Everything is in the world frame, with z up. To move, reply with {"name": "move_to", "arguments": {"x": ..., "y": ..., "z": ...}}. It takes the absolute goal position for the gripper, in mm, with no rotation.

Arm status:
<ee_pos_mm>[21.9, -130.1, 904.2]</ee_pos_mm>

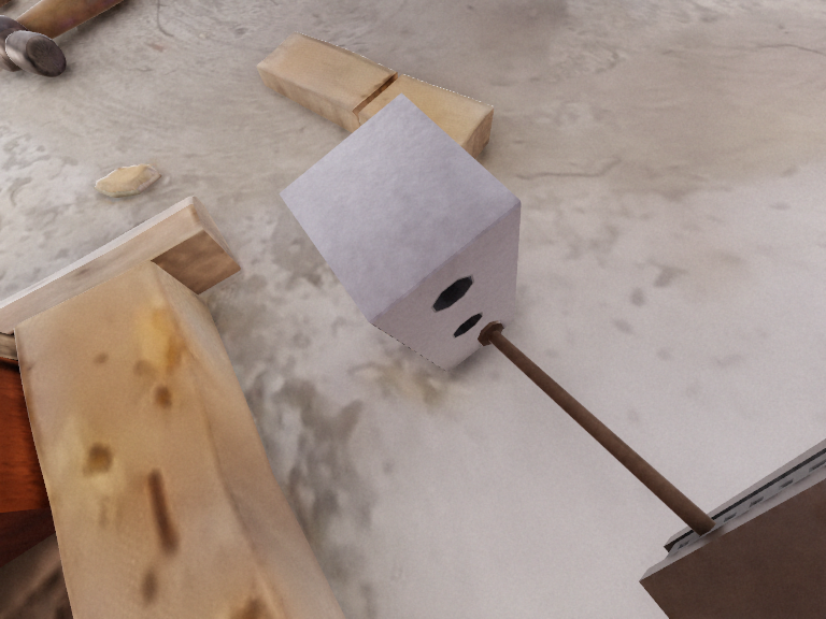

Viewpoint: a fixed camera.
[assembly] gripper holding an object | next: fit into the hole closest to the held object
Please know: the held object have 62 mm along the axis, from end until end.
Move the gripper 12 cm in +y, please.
{"name": "move_to", "arguments": {"x": 21.9, "y": -10.1, "z": 904.2}}
